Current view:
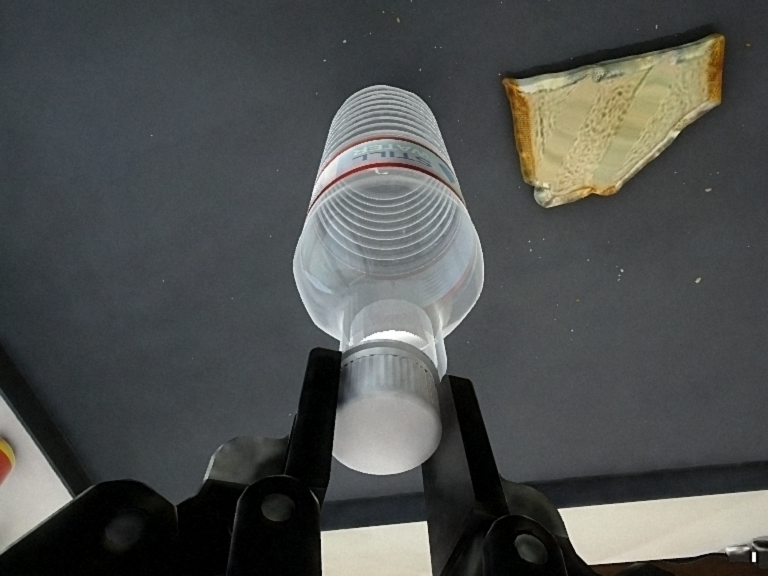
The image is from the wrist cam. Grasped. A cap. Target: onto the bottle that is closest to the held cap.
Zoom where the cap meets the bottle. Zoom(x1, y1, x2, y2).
zoom(260, 280, 480, 500)
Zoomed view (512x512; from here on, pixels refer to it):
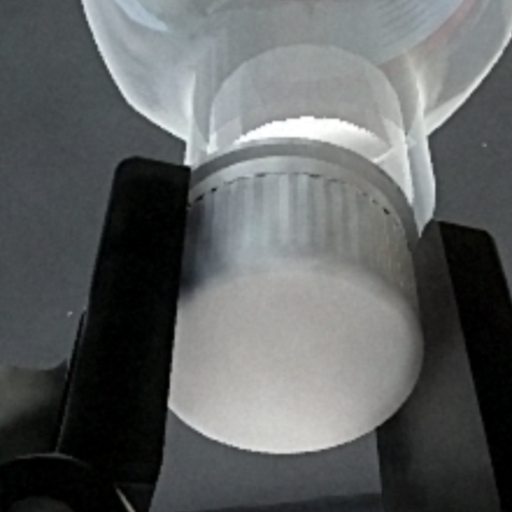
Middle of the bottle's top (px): (308, 201)
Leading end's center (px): (283, 242)
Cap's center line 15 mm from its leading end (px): (285, 352)
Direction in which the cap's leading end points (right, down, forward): [-0.01, -0.51, 0.86]
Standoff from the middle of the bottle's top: 6 mm
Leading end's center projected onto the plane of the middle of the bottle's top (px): (283, 202)
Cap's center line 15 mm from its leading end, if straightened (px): (285, 356)
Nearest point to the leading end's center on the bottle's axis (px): (310, 241)

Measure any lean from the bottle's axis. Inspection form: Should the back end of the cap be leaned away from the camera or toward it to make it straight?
The back end should be leaned 2° away from the camera.

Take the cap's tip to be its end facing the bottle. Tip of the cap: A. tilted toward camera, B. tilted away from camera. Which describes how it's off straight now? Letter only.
B
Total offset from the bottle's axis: 3 mm
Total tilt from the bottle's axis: 2°
